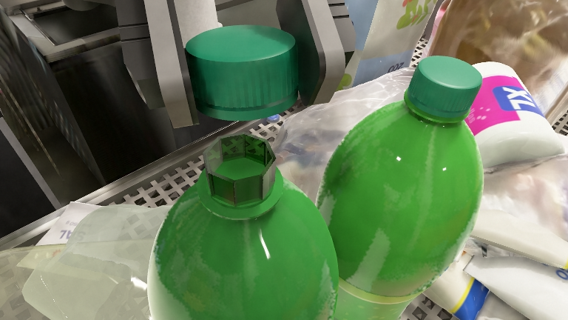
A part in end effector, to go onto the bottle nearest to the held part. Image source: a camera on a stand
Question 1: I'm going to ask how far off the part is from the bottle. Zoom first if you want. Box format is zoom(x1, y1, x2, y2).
zoom(130, 30, 350, 250)
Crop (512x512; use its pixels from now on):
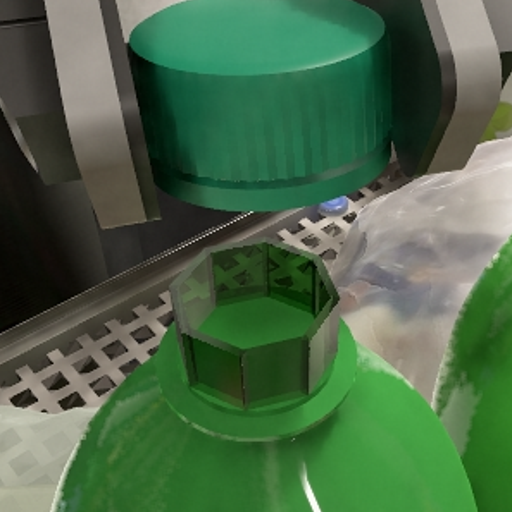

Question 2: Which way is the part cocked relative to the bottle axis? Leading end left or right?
right

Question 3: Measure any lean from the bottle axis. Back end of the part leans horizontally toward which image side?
Left

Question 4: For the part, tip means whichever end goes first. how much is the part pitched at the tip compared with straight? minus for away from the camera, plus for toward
+9°

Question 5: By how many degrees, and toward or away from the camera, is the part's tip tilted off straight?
9 degrees, toward the camera.

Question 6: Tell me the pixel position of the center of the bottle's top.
(254, 292)

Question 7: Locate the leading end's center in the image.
(269, 150)

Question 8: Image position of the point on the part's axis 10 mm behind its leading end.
(262, 75)

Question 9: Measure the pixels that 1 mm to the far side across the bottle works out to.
4.6

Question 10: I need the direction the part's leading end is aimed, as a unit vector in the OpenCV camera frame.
[0.02, 0.80, 0.60]

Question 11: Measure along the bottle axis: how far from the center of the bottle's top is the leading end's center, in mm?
27 mm

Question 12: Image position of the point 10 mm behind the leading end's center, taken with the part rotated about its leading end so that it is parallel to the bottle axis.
(267, 81)

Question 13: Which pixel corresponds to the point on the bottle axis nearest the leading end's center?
(246, 146)
